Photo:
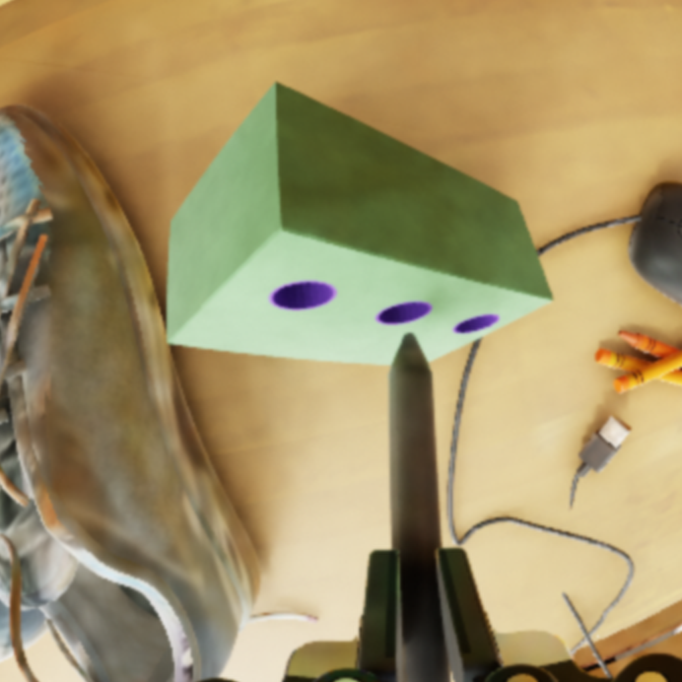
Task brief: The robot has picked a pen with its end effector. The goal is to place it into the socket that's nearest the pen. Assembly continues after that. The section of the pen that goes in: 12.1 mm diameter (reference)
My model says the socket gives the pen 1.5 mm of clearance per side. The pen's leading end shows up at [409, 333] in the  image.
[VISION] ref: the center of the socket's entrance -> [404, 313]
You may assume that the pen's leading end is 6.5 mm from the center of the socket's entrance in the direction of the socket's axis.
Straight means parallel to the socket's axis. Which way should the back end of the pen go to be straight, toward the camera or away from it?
Away from the camera, by 9°.
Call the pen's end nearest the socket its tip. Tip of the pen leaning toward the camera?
No
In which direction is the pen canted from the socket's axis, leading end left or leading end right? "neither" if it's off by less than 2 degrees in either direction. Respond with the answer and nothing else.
right
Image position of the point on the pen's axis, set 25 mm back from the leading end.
[411, 418]
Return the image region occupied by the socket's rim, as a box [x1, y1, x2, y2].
[378, 302, 429, 323]
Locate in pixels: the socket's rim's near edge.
[401, 304]
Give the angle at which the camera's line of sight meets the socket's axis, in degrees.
69
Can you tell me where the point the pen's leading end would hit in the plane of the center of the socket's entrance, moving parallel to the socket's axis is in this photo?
[404, 313]
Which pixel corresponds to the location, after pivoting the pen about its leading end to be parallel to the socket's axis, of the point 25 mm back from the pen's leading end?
[429, 419]
